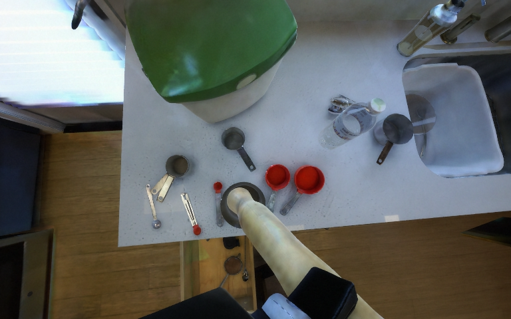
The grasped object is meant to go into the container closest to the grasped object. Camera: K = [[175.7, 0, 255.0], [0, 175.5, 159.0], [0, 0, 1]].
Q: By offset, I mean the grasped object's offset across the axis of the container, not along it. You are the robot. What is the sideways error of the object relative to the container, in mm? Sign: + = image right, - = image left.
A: -7.1 mm

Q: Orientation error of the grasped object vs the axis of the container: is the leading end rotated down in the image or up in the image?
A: Up

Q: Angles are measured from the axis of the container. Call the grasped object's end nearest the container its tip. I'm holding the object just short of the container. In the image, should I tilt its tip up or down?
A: Down

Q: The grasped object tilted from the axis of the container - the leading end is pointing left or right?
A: Left

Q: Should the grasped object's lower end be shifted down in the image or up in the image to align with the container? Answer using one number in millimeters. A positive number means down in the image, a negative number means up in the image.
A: +9.6
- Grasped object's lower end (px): [239, 199]
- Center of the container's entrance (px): [243, 204]
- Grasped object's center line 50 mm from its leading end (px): [246, 208]
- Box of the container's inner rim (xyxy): [221, 182, 265, 227]
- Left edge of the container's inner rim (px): [220, 205]
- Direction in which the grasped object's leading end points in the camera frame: [-0.29, -0.02, 0.96]

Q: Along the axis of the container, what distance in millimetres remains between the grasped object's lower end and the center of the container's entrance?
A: Hard to tell from nearly end-on: about 0 to 33 mm. A side view would help.
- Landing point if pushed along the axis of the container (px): [239, 199]
